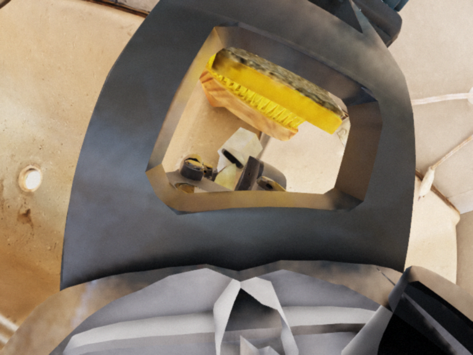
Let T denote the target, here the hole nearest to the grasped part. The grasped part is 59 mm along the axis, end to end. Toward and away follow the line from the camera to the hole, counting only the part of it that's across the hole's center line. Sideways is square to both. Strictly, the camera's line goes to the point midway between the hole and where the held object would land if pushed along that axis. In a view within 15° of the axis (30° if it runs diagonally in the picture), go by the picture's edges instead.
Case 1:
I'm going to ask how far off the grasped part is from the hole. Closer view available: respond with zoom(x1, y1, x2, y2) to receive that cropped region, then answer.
zoom(180, 120, 280, 220)
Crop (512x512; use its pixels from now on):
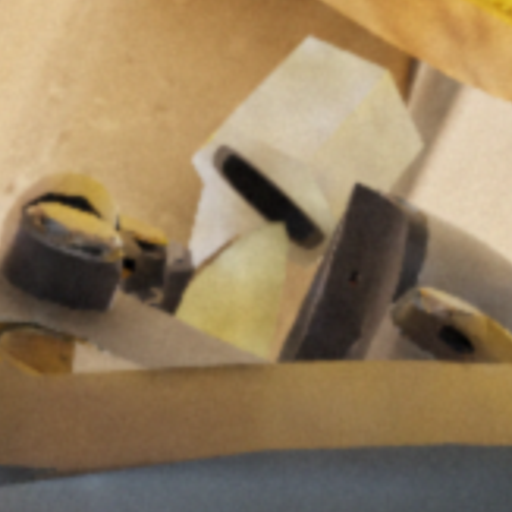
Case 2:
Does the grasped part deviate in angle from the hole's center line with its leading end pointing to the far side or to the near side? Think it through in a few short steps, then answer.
Leading end at (280, 221)
10 mm back along its center line: (250, 275)
If it were straight, that would be at (243, 264)
The difference has a component of 5.3 px to the far side
At about 3.21 px/mm, that's 5.3 / 3.21 = 1.7 mm
Its back end leans asin(1.7 / 10) = 10° that way, so its leading end points to the near side
So: Near side
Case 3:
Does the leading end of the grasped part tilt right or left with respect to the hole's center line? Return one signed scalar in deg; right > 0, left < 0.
-11
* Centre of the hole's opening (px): (266, 199)
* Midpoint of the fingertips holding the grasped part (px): (211, 321)
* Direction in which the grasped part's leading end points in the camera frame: [0.46, -0.83, 0.32]
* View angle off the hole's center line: 58°
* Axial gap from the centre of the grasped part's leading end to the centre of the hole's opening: 0.4 mm
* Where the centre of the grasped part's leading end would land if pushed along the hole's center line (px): (282, 219)
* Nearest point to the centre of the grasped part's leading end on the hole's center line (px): (265, 200)
